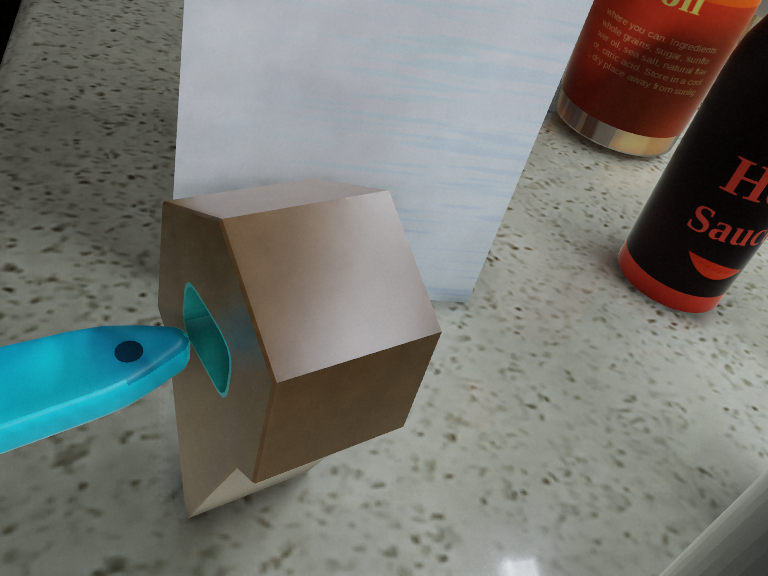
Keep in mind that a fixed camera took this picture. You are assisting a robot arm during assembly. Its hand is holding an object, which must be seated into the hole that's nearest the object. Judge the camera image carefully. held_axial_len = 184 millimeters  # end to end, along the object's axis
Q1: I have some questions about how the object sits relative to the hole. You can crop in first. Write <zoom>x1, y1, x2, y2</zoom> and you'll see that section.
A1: <zoom>0, 130, 330, 460</zoom>
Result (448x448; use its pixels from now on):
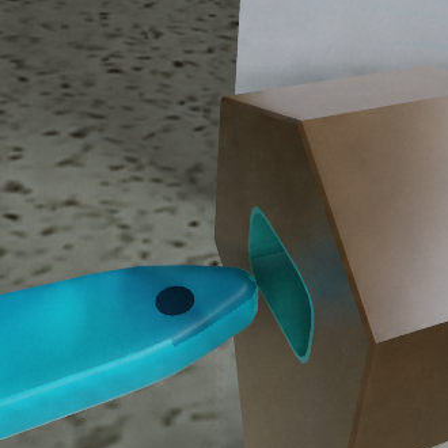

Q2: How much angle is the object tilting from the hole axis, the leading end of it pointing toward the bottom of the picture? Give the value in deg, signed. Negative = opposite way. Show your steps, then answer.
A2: Leading end at (256, 291)
30 mm back along its center line: (27, 355)
If it were straight, that would be at (26, 351)
The difference has a component of 4.3 px toward the bottom of the picture
At about 7.95 px/mm, that's 4.3 / 7.95 = 0.5 mm
Its back end leans asin(0.5 / 30) = 1° that way, so its leading end points toward the top of the picture
=> -1

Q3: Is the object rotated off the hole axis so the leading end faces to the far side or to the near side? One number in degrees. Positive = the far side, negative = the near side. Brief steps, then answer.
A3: Leading end at (256, 291)
30 mm back along its center line: (27, 355)
If it were straight, that would be at (26, 351)
The difference has a component of 0.8 px to the far side
At about 0.79 px/mm, that's 0.8 / 0.79 = 1.0 mm
Its back end leans asin(1.0 / 30) = 2° that way, so its leading end points to the near side
=> -2

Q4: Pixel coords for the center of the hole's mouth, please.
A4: (279, 283)

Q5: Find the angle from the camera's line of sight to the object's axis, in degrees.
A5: 75

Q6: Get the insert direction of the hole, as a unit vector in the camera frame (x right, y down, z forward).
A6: [0.82, -0.21, 0.53]

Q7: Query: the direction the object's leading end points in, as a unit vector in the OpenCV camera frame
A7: [0.83, -0.23, 0.50]

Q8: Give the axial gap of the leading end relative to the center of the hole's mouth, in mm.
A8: 2.8

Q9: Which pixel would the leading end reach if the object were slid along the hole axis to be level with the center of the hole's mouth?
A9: (275, 286)
